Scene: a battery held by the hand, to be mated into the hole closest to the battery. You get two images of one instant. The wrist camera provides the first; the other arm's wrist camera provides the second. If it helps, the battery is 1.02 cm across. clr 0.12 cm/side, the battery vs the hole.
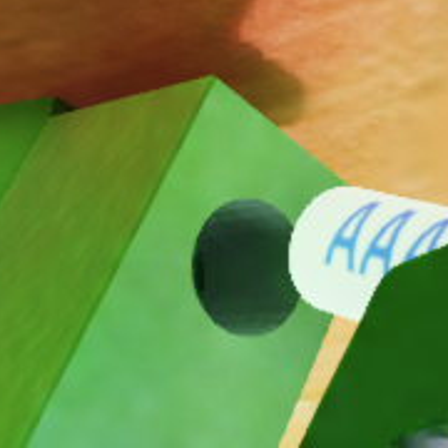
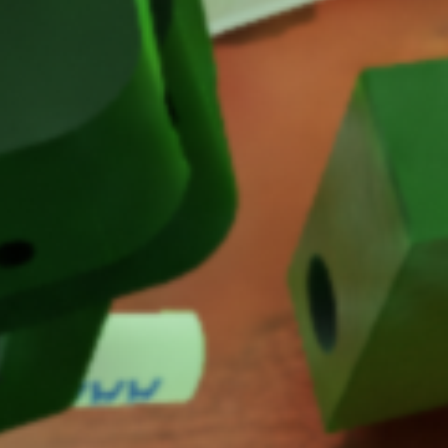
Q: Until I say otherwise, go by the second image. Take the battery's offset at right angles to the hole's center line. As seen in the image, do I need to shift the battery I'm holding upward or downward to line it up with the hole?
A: upward
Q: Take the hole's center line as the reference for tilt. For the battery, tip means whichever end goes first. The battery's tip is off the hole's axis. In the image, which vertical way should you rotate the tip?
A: Up
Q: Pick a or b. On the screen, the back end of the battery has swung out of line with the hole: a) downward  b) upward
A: b
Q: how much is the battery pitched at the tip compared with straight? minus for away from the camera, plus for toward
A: -10°
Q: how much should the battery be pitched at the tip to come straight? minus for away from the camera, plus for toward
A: +10°
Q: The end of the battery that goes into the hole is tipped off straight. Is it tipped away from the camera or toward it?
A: away
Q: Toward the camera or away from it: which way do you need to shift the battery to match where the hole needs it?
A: Away
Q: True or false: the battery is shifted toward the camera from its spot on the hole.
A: True
